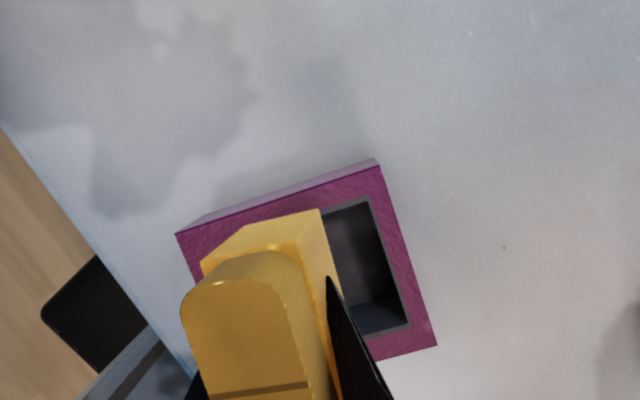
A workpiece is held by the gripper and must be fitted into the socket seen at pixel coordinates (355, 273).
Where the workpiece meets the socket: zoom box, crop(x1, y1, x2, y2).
crop(160, 60, 500, 400)
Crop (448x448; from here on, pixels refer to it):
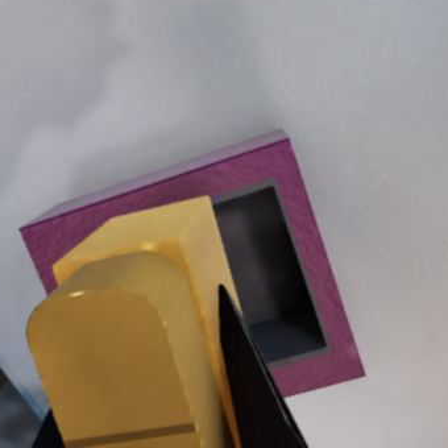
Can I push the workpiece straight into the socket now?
Not yet. Swing the workpiece's rear end 4.7 degrees right, pivoting on its leading end. Turn it 3.9 degrees counterclockwise, as seen from its rear end. Shift the workpiece 22 mm right and 4 mm to the far side. Then slide it straight in.
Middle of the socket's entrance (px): [257, 281]
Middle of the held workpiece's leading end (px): [187, 304]
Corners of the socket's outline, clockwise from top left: [184, 214], [273, 185], [327, 346], [242, 370]
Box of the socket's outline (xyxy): [184, 185, 327, 370]
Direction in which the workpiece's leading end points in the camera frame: [0.15, -0.21, 0.97]
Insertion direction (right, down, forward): [0.07, -0.20, 0.98]
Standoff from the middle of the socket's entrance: 33 mm
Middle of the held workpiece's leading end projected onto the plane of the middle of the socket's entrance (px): [197, 265]
